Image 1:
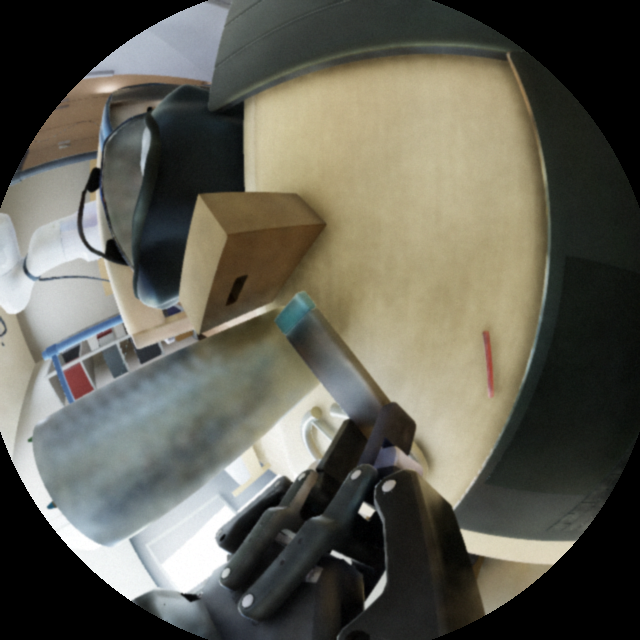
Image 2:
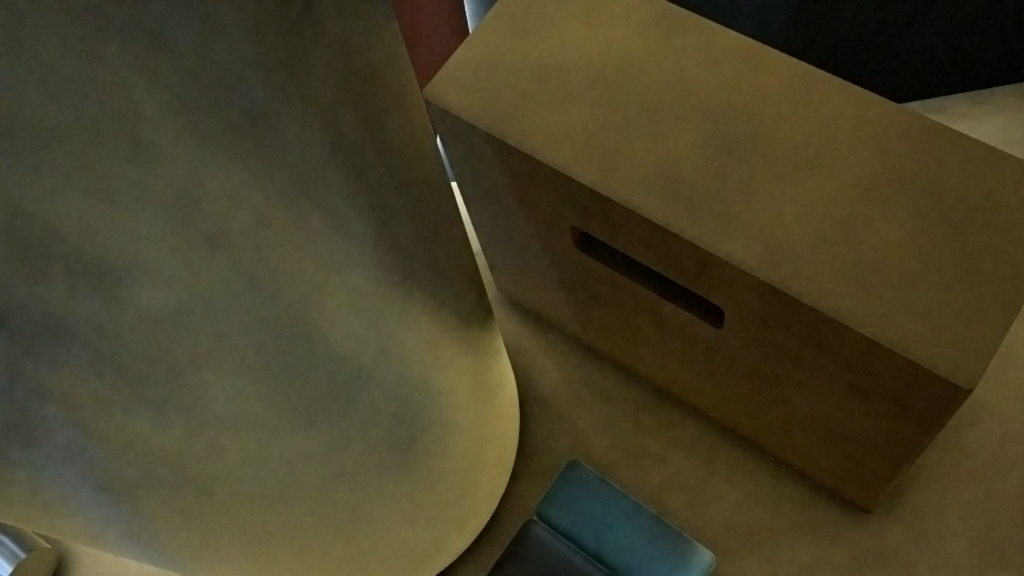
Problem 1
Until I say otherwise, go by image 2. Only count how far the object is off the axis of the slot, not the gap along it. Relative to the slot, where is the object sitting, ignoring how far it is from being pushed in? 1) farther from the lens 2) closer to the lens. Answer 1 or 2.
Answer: 1
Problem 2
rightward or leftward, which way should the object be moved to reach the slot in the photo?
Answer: leftward
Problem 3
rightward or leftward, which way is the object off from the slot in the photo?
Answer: rightward
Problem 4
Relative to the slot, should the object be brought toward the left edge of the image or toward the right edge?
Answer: It should be brought toward the left edge.
